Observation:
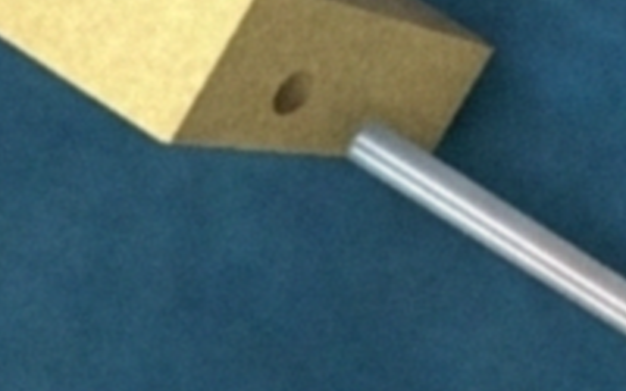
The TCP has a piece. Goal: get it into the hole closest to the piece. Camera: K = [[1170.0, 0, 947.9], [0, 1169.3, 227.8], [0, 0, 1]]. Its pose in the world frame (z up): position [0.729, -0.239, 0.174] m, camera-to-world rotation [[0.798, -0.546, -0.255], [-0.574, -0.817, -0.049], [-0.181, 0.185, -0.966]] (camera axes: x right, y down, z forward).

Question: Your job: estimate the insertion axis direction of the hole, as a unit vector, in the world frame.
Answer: [-0.40, 0.92, 0.00]
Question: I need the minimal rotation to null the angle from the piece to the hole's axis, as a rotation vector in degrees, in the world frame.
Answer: [-3, -1, 1]
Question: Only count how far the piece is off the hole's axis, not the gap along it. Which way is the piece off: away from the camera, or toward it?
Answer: away
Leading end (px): (361, 138)
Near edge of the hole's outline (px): (281, 84)
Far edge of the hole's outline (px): (306, 100)
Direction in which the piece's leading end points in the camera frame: [-0.84, -0.54, 0.00]
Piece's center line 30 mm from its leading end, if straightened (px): (555, 264)
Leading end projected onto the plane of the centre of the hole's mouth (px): (297, 97)
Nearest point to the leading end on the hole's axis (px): (358, 134)
